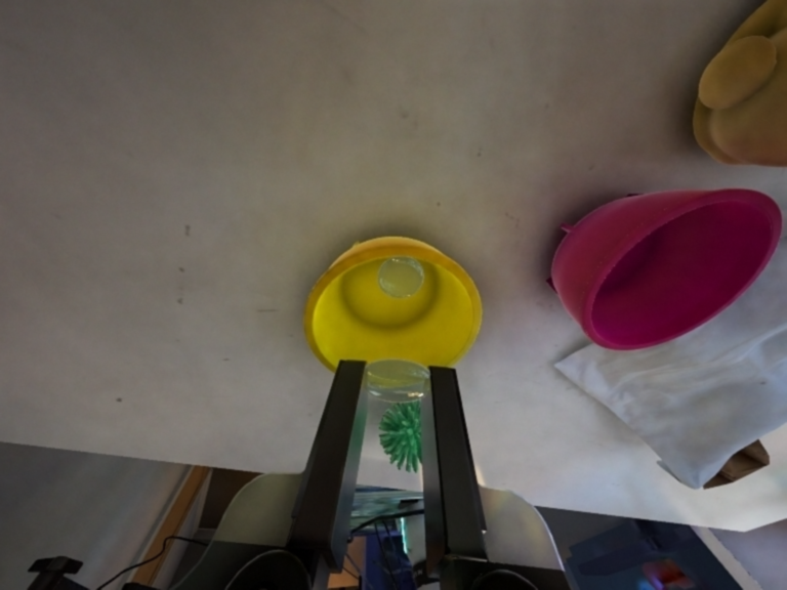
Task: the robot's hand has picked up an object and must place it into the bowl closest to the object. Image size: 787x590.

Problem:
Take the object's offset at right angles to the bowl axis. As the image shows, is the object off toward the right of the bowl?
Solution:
No
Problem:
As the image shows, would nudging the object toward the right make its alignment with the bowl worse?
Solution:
No
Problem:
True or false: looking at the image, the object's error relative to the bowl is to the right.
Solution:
False
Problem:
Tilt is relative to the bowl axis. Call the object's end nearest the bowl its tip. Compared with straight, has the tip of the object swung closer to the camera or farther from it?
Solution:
closer
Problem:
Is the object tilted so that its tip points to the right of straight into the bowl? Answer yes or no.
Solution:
yes
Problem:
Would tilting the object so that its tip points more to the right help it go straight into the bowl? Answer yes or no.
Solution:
no
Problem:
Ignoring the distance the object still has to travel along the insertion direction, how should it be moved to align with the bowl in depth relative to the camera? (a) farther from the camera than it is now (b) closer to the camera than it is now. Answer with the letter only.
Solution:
b
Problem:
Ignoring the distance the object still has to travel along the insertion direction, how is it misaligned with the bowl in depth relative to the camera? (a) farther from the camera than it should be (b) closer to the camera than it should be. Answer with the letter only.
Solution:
a
